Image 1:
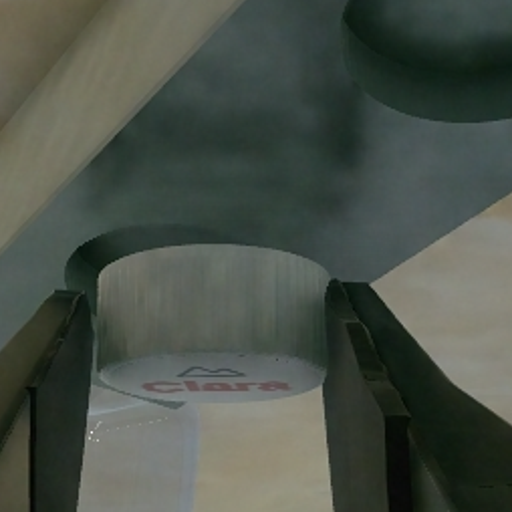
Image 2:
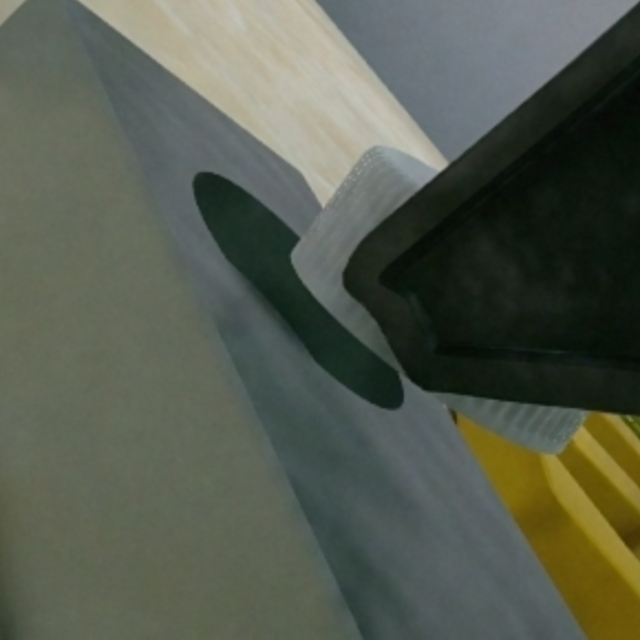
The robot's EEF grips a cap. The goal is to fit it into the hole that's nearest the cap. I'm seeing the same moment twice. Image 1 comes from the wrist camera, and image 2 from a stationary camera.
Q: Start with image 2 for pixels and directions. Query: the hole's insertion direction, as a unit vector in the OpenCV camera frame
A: [-0.72, 0.66, 0.21]
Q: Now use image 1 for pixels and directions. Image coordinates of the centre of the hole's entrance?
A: (170, 283)
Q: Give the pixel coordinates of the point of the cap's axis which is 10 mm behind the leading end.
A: (214, 357)
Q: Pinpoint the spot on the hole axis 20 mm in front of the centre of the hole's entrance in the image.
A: (163, 411)
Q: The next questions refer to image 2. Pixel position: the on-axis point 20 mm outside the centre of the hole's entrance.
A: (448, 156)
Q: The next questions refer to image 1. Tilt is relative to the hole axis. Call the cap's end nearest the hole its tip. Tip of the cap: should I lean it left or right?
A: Right.
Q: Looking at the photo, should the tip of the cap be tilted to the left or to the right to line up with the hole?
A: To the right.
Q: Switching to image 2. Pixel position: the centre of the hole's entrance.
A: (300, 286)
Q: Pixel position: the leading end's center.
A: (426, 345)
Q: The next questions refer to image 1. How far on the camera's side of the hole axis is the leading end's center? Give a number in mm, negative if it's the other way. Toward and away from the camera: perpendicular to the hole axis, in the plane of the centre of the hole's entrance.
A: +13.2
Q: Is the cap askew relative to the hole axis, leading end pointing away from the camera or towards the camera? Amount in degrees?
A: towards, 13°
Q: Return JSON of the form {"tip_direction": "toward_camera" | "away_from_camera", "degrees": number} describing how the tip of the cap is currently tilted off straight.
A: {"tip_direction": "toward_camera", "degrees": 13}
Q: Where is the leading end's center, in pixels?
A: (214, 283)
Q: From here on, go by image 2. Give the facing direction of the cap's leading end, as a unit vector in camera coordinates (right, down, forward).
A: [-0.55, 0.82, 0.17]
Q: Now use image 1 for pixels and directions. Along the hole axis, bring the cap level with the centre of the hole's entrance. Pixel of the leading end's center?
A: (215, 235)
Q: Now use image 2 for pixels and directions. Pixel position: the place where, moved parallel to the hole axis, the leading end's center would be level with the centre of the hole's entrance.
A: (367, 395)
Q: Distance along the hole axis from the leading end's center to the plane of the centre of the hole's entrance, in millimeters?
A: 7.5 mm
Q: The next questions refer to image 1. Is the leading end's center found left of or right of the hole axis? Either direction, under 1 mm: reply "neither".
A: right
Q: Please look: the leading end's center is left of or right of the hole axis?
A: right
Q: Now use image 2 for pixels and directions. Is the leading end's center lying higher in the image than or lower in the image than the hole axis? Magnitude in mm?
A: lower, 12.3 mm
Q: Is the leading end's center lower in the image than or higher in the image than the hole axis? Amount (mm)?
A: lower, 12.3 mm
